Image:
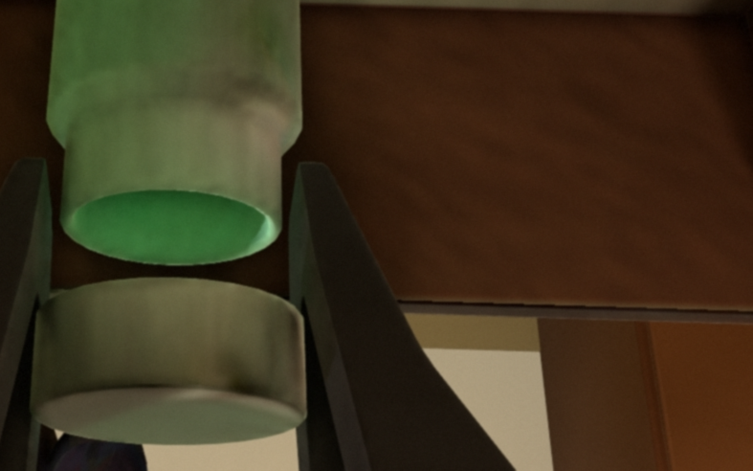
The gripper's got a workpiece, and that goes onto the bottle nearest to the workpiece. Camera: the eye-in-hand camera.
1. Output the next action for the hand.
Shift the workpiece 0.0029 m toward the viewer. Then slide it straight on.

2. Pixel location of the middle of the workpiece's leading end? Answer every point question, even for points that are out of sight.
(169, 318)

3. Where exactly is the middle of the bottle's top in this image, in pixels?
(170, 229)

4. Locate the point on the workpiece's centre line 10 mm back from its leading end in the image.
(168, 409)

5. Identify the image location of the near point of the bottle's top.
(172, 185)

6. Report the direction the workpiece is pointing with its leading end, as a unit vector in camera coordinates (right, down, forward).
[0.02, -0.89, 0.46]

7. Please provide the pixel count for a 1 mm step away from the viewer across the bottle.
3.2

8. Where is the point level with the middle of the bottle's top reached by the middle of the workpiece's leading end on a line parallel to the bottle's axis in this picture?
(172, 238)
